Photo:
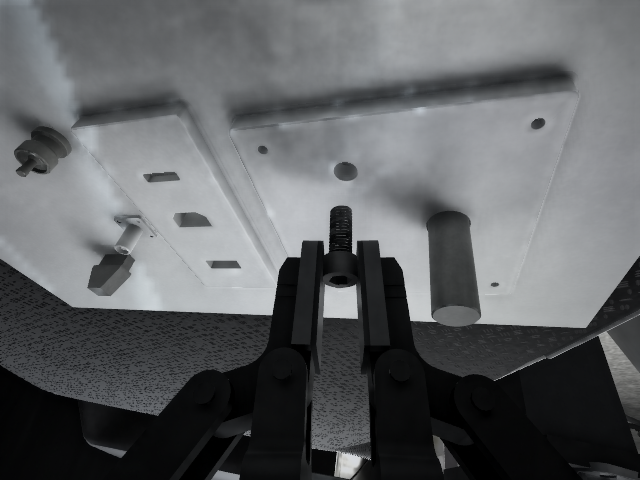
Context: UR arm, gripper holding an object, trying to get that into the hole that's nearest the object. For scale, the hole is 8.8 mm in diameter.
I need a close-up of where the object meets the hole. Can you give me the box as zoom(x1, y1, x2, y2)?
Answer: zoom(260, 130, 430, 300)
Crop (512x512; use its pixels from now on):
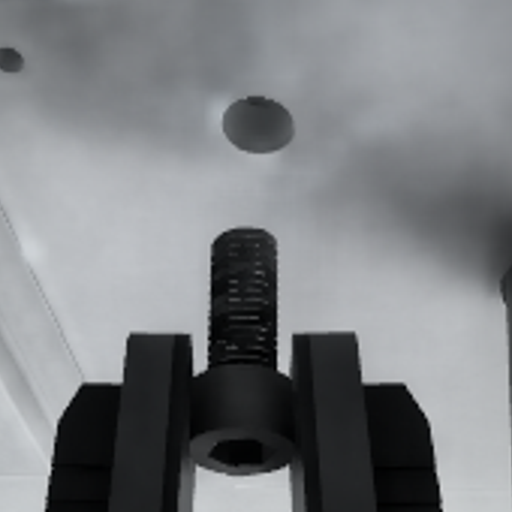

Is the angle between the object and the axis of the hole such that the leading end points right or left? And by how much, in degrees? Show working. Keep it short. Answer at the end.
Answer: Leading end at (244, 245)
20 mm back along its center line: (242, 387)
If it were straight, that would be at (223, 374)
The difference has a component of 20.9 px right
At about 8.8 px/mm, that's 20.9 / 8.8 = 2.4 mm
Its rear end leans asin(2.4 / 20) = 7° that way, so its leading end points left
So: 7° left

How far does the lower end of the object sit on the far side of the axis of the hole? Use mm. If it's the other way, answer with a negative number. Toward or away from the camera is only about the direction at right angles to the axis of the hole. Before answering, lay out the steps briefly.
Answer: Leading end at (244, 245), hole at (257, 126)
Gap along the axis ≈ 12.2 mm
Pushed straight in, it lands at (255, 177)
Its miss has a component of 50.8 px away from the camera
Scale that way ≈ 5.85 px/mm
Offset = 50.8 / 5.85 = 8.7 mm
So: +8.7

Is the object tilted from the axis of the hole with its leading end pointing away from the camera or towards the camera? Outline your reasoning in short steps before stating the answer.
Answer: If it were straight, the object would be seen about 47° from end-on
It's seen about 54° from end-on
Its rear end leans 54 - 47 = 7° away from the camera, so its leading end points towards the camera
So: Towards
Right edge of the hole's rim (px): (293, 132)
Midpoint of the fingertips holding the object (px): (241, 430)
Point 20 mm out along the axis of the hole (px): (238, 243)
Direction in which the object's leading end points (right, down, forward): [0.04, -0.85, 0.52]
